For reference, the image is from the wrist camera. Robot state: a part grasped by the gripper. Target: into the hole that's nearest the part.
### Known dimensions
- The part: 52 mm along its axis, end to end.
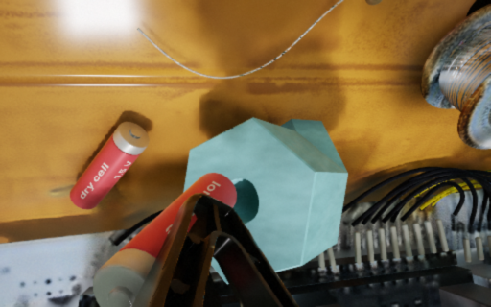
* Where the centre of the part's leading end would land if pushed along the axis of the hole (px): (236, 190)
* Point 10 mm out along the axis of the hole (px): (223, 203)
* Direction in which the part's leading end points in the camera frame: [0.27, -0.29, 0.92]

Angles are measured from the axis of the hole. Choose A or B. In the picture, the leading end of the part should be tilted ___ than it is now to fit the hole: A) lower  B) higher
A
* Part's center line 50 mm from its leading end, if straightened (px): (71, 201)
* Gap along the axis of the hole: 12.0 mm
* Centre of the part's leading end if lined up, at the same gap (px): (220, 203)

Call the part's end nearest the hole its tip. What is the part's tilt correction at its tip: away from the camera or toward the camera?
The tip needs 11° toward the camera.
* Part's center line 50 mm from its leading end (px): (124, 296)
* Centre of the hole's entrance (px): (239, 201)
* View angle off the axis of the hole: 31°

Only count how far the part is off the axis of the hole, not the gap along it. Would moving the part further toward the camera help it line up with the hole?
Yes

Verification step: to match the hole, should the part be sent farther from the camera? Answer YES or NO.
NO
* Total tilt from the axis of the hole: 24°
